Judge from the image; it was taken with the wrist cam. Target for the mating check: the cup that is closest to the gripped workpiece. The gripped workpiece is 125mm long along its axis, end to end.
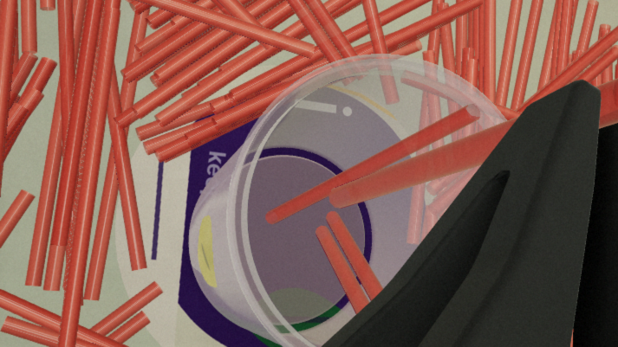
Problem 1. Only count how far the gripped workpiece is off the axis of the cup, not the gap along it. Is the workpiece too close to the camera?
Yes.
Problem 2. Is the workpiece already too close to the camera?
Yes
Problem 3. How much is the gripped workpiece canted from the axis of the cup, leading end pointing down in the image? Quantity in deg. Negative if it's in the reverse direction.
1
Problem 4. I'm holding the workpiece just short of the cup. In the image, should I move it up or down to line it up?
down
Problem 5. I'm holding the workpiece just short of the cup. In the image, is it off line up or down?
up
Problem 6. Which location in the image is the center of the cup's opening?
[396, 214]
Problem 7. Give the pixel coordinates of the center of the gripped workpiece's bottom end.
[339, 197]
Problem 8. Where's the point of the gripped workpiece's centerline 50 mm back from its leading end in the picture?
[413, 171]
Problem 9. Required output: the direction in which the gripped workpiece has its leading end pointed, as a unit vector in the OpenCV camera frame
[-0.40, 0.20, 0.90]
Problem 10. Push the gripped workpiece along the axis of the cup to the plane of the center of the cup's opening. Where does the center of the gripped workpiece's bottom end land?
[312, 205]
